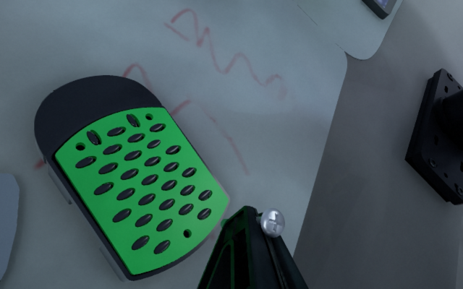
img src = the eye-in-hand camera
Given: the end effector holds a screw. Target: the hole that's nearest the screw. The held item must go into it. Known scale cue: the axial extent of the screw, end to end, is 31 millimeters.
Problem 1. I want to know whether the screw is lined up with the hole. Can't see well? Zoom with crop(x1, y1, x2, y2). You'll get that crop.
crop(160, 120, 320, 280)
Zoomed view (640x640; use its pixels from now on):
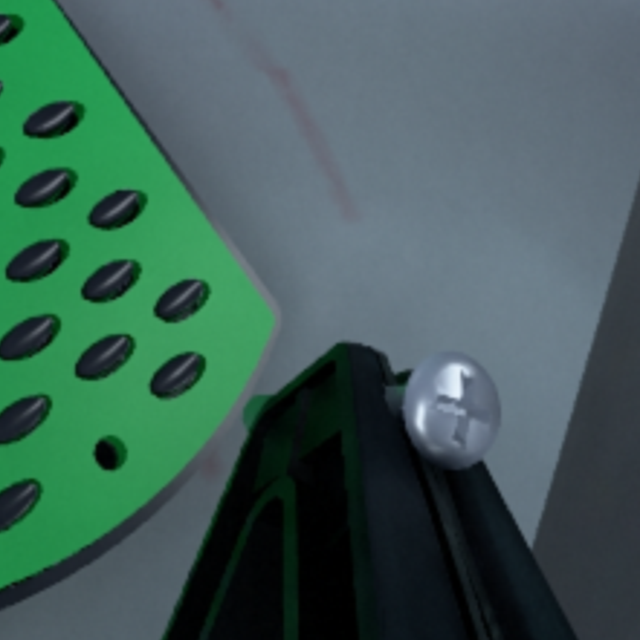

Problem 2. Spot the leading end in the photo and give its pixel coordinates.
(261, 416)

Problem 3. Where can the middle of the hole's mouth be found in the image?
(110, 453)

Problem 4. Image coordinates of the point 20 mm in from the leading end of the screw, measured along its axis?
(379, 412)

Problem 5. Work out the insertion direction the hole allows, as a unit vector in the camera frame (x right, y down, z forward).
[-0.46, 0.41, 0.79]

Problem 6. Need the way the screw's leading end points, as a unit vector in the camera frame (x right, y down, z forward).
[-0.46, 0.24, 0.85]

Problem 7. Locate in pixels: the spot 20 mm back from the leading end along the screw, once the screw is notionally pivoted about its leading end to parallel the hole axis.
(375, 365)

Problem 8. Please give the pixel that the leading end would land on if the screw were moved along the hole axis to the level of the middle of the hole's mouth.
(91, 490)

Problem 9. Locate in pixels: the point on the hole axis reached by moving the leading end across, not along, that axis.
(281, 367)

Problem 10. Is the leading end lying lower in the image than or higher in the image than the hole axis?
Lower

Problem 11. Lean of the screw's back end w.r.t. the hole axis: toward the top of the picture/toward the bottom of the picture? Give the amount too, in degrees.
Down, 9°

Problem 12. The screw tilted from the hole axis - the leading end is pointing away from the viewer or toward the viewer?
Away

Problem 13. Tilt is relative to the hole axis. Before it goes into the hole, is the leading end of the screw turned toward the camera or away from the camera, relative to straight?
away

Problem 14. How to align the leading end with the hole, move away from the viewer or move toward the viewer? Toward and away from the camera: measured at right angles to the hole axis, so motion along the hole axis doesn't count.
Away

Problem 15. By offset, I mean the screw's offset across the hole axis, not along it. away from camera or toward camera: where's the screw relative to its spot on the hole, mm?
toward camera, 4 mm

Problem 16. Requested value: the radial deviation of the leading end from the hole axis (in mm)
5 mm
